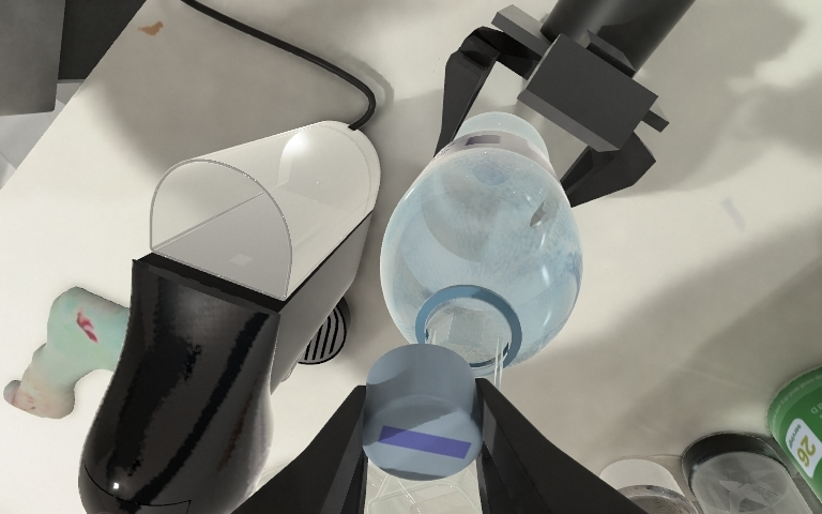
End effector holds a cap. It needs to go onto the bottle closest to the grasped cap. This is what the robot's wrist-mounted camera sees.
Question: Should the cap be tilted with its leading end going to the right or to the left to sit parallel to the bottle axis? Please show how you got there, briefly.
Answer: Leading end at [421, 387]
10 mm back along its center line: [421, 417]
If it were straight, that would be at [413, 415]
The difference has a component of 8.6 px to the right
At about 4.21 px/mm, that's 8.6 / 4.21 = 2.0 mm
Its tail end leans asin(2.0 / 10) = 12° that way, so its leading end points to the left
Final answer: Right

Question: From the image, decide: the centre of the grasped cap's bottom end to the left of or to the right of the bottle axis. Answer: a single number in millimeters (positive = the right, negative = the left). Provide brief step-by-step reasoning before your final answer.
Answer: Leading end at [421, 387], bottle at [461, 373]
Gap along the axis ≈ 7.0 mm
Pushed straight on, it lands at [425, 370]
Its miss has a component of 35.4 px to the left
Scale that way ≈ 3.71 px/mm
Offset = 35.4 / 3.71 = 9.5 mm
Final answer: -9.5

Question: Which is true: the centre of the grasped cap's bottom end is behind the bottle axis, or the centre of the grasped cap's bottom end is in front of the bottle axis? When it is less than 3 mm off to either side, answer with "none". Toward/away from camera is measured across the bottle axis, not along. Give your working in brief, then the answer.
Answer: Leading end at [421, 387], bottle at [461, 373]
Gap along the axis ≈ 7.0 mm
Pushed straight on, it lands at [425, 370]
Its miss has a component of 5.4 px away from the viewer
Scale that way ≈ 2.92 px/mm
Offset = 5.4 / 2.92 = 1.8 mm
Final answer: none

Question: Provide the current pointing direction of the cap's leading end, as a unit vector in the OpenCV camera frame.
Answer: [0.01, -0.46, 0.89]
